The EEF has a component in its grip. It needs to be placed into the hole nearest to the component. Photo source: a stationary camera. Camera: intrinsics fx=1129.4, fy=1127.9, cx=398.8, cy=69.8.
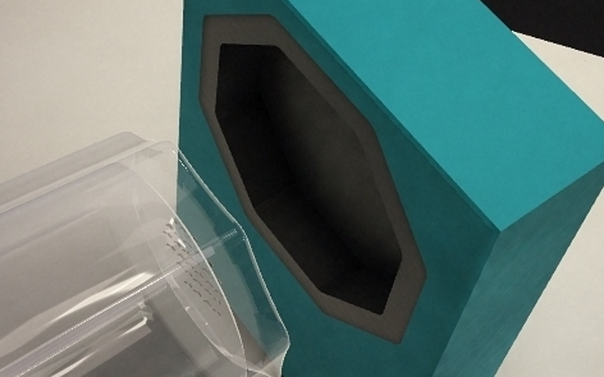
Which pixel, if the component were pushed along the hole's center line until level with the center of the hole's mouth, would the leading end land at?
(303, 200)
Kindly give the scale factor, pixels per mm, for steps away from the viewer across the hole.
1.7
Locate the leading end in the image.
(204, 258)
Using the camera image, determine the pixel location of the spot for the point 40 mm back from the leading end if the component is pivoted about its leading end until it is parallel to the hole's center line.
(44, 352)
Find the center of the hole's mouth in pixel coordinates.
(300, 178)
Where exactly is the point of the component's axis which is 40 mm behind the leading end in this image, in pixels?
(44, 353)
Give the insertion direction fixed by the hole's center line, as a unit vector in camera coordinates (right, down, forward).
[0.76, -0.42, 0.50]
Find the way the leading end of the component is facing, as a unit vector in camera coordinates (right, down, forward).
[0.76, -0.42, 0.50]
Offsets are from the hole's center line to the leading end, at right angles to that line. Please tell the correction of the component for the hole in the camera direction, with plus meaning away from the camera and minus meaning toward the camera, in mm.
-5 mm
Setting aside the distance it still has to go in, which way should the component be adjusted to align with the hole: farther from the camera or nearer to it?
Nearer
